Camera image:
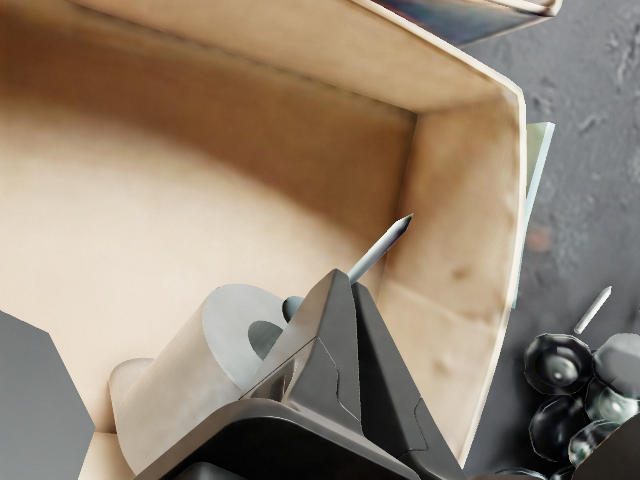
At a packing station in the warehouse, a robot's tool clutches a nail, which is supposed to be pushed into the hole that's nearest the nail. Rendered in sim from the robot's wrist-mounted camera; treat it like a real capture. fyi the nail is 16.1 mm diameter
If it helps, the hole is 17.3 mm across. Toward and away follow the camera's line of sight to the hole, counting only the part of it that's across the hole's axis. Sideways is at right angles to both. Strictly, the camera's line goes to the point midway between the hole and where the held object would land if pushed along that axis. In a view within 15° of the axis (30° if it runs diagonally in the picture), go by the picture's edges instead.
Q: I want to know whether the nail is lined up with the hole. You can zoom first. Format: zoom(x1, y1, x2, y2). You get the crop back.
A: zoom(200, 110, 510, 420)
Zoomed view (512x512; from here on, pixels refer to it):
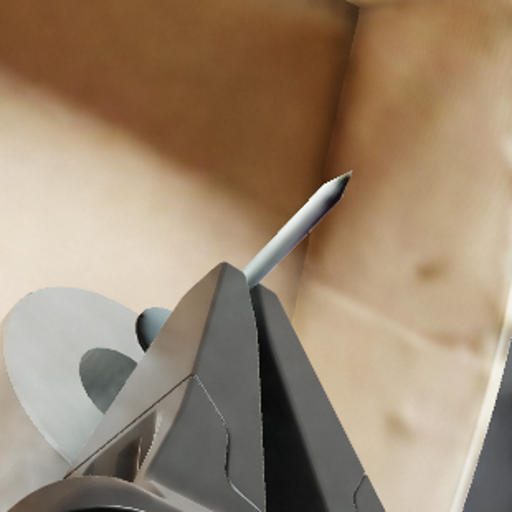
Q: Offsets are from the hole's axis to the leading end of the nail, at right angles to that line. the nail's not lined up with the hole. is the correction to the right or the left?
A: to the left
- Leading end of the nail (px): (173, 354)
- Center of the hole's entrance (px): (124, 390)
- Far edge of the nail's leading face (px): (191, 335)
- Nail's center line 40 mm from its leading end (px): (346, 171)
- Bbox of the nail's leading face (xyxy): [131, 314, 215, 395]
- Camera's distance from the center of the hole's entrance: 17.5 cm
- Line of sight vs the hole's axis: 56.5 deg
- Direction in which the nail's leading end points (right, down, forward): [-0.61, 0.68, 0.40]
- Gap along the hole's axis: 11 mm
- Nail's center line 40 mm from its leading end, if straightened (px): (347, 173)
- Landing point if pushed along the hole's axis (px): (131, 398)
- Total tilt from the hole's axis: 0.7 deg
